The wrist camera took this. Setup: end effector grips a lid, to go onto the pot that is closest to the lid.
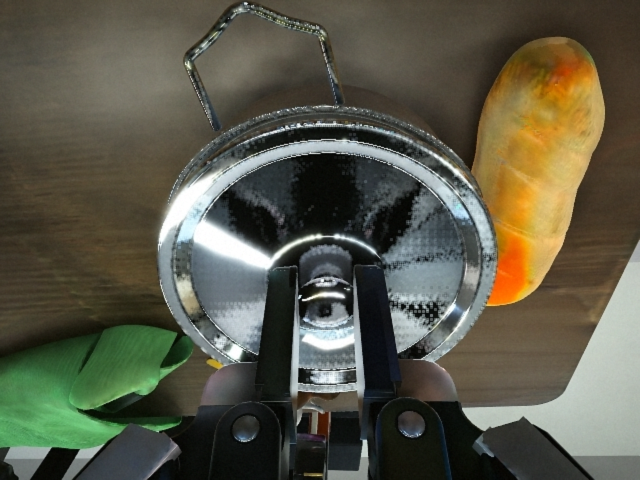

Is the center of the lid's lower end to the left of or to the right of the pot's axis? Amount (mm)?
1 mm right

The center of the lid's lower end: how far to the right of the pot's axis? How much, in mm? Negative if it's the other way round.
1

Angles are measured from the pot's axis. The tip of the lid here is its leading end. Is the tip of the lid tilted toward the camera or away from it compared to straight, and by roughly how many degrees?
Away from the camera, 8°

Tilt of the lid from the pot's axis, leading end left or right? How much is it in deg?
1° left
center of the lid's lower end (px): (326, 278)
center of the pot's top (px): (325, 254)
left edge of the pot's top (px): (167, 251)
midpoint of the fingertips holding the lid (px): (327, 289)
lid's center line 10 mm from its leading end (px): (327, 300)
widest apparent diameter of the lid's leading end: 290 px
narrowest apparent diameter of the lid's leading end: 229 px
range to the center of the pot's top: 14.1 cm
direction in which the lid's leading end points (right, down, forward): [0.00, -0.55, 0.83]
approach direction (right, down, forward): [0.02, -0.67, 0.74]
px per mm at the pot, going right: 3.2
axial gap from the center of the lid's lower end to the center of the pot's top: 10 mm
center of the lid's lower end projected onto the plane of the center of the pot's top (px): (327, 254)
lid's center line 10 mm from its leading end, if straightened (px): (326, 304)
